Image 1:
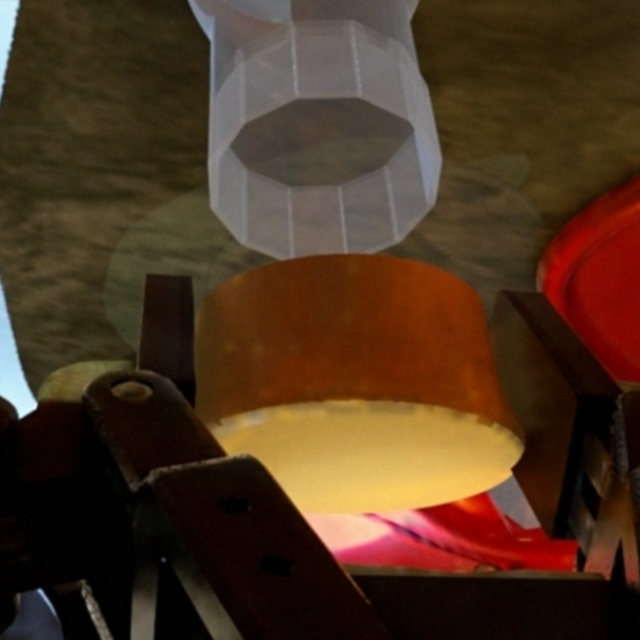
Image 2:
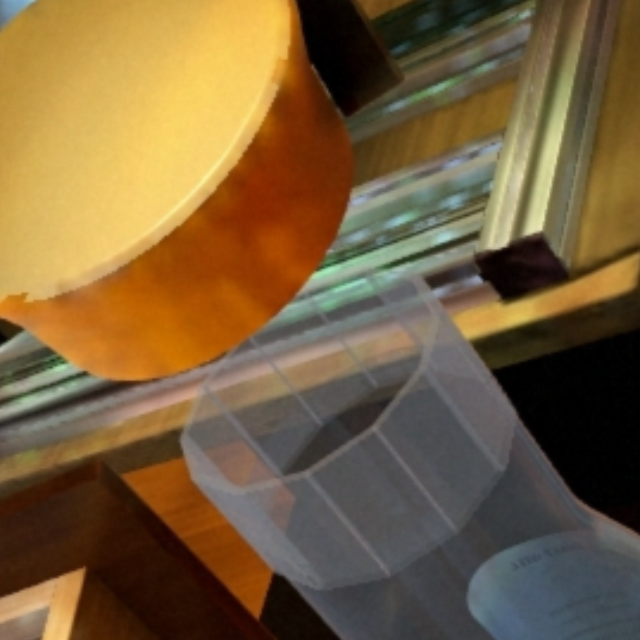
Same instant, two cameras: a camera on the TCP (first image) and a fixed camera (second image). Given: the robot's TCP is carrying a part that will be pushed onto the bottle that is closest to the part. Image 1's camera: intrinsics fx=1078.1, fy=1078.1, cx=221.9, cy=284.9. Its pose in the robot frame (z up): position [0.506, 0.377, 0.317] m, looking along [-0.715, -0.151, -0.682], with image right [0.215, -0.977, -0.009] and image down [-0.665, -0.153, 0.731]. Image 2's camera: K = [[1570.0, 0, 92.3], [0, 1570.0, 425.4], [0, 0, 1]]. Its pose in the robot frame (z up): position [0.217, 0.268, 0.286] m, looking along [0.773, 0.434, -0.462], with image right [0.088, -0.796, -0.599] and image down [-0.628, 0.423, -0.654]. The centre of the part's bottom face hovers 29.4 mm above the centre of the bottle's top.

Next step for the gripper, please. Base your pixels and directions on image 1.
Swing the part's rear end 2° to the right and 15° toward the viewer, pivoting on its leading end. Move the part 3.5 mm toward the viewer. Then guide it straight on.
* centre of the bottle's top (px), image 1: [324, 182]
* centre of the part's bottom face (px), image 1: [338, 322]
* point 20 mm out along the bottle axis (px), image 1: [331, 265]
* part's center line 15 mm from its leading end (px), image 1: [342, 412]
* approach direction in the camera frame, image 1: [0.01, -0.73, 0.68]
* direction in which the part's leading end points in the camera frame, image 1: [0.01, -0.88, 0.47]
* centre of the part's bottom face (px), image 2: [189, 226]
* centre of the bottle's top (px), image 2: [305, 374]
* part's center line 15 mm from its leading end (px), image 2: [123, 152]
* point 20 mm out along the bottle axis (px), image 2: [222, 270]
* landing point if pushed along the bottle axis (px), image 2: [315, 384]
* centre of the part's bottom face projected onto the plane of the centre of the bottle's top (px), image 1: [327, 197]
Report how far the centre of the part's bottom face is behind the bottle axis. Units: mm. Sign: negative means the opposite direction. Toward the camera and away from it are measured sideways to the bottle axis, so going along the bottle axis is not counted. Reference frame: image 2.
-3.5
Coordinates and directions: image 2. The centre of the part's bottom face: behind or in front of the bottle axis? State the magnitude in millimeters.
3.5 mm in front
